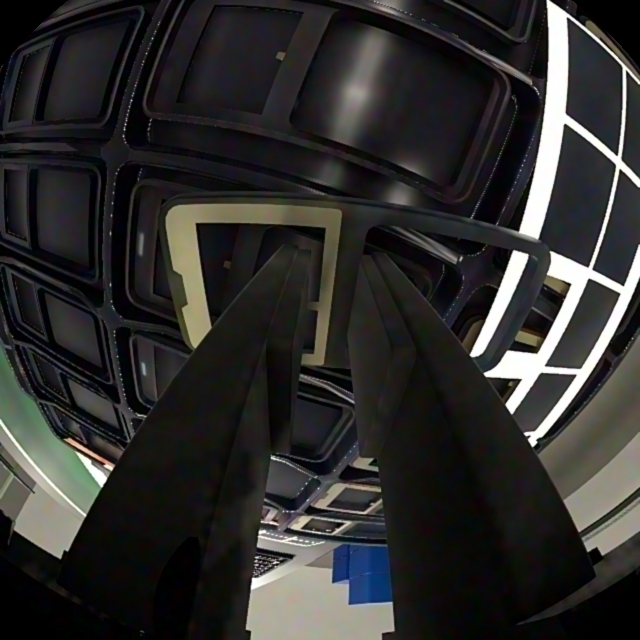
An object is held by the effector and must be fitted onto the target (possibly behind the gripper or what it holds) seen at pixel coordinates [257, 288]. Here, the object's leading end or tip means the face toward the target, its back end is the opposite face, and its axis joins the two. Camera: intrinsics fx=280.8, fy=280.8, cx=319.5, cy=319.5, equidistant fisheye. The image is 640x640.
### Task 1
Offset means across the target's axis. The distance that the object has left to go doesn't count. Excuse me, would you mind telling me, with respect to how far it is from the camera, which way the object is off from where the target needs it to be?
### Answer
Too near the camera
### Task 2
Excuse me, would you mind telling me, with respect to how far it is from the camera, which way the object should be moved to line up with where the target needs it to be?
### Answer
Farther from the camera
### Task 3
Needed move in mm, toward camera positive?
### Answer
-12.6 mm
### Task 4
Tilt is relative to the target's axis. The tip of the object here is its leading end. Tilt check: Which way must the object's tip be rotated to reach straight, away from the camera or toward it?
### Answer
The tip must be rotated 6° away from the camera.
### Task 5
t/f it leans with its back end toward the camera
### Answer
false
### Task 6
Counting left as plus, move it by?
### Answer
29.5 mm
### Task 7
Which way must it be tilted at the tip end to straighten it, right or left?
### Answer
right
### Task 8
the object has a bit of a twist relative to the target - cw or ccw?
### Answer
ccw
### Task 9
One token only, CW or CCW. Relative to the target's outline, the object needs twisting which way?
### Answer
CW
